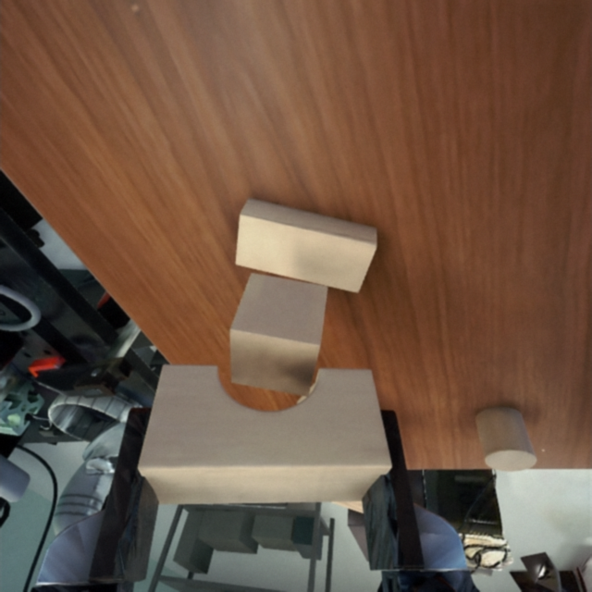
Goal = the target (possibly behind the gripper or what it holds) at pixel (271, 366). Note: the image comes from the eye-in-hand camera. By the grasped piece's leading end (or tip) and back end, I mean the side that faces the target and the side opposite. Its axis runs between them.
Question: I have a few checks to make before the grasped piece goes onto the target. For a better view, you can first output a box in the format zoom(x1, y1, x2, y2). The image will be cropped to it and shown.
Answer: zoom(100, 220, 450, 570)
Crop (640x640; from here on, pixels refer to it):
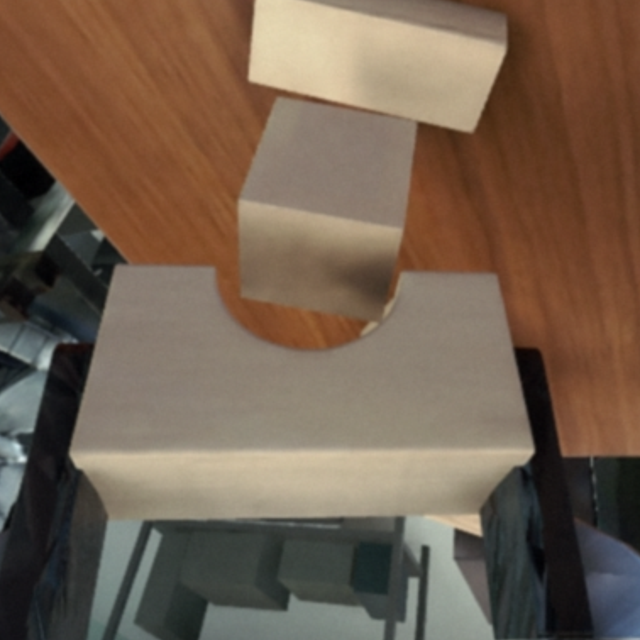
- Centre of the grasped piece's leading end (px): (306, 312)
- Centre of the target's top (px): (314, 267)
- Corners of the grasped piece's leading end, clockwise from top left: (113, 261), (498, 270), (460, 352), (138, 349)
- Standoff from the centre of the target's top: 9.6 mm
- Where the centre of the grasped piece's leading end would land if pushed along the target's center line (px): (317, 267)
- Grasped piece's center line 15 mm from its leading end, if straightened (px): (287, 393)

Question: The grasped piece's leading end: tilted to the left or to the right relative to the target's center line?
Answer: Left

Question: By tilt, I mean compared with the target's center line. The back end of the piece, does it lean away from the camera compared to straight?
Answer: Yes

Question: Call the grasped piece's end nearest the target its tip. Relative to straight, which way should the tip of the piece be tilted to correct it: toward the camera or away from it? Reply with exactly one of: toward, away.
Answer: away

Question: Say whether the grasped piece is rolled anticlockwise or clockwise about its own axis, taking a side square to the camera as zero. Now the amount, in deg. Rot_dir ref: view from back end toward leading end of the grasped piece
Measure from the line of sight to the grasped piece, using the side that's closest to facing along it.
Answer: 2.4° clockwise

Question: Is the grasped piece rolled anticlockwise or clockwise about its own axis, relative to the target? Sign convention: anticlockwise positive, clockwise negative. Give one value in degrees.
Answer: -0.1
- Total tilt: 11.4°
